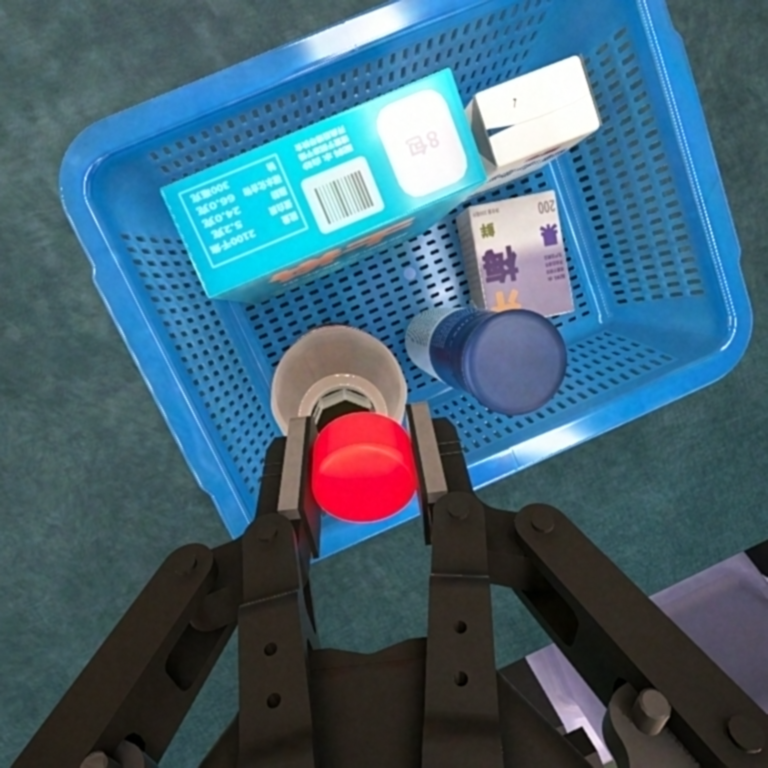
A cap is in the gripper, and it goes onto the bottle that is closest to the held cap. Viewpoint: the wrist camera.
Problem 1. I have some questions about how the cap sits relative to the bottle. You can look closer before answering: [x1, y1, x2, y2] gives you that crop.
[280, 360, 440, 520]
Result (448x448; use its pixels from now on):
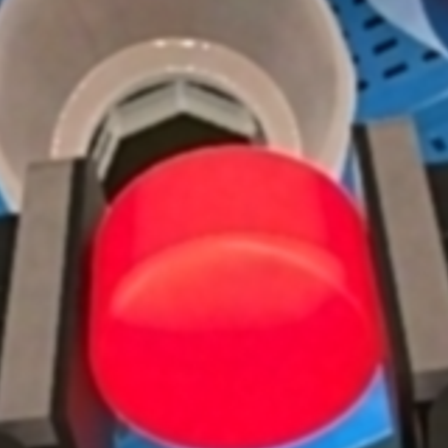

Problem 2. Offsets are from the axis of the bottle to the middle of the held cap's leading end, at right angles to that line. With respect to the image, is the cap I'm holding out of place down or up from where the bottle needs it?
down

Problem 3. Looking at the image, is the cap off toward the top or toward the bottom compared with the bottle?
It's off toward the bottom of the image.

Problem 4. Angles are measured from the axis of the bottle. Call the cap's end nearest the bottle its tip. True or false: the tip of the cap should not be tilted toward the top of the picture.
True

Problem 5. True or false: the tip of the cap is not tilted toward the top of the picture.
False

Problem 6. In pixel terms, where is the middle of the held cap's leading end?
[231, 249]

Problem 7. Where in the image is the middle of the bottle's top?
[184, 199]

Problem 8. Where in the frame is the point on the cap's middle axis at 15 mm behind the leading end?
[238, 348]

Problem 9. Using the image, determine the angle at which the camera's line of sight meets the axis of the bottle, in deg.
14°

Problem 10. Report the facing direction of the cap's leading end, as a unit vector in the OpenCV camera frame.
[-0.08, -0.55, 0.83]

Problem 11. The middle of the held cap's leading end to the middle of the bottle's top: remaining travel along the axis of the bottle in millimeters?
Hard to tell from nearly end-on: about 1 to 19 mm. A side view would help.

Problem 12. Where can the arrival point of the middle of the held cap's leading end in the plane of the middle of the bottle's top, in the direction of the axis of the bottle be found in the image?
[222, 216]

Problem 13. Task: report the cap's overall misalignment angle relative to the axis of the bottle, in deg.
25°
